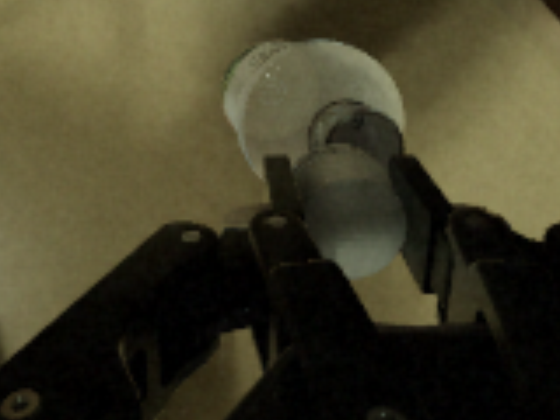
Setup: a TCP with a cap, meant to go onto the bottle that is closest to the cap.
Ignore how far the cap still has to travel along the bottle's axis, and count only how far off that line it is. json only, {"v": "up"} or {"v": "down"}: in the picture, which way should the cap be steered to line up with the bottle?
{"v": "up"}

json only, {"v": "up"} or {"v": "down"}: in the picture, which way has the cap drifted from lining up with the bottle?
{"v": "down"}

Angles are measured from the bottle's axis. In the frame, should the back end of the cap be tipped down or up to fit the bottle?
up

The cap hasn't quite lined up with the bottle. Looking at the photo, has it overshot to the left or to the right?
It has overshot to the left.

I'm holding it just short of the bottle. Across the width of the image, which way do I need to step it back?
To the right.

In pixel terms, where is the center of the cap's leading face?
(335, 195)

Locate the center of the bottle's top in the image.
(364, 150)

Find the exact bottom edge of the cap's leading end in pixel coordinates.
(333, 245)

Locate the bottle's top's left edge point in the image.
(323, 151)

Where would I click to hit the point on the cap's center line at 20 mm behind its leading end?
(348, 225)

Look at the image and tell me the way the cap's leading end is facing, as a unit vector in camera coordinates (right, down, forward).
[-0.01, -0.25, 0.97]

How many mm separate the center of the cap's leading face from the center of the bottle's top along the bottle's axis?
Unclear from this far: probably 0 to 19 mm. A closer look would settle it.

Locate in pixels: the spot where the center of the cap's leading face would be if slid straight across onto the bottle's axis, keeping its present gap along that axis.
(369, 153)

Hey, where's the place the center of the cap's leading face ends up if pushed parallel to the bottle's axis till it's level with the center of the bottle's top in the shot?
(331, 191)
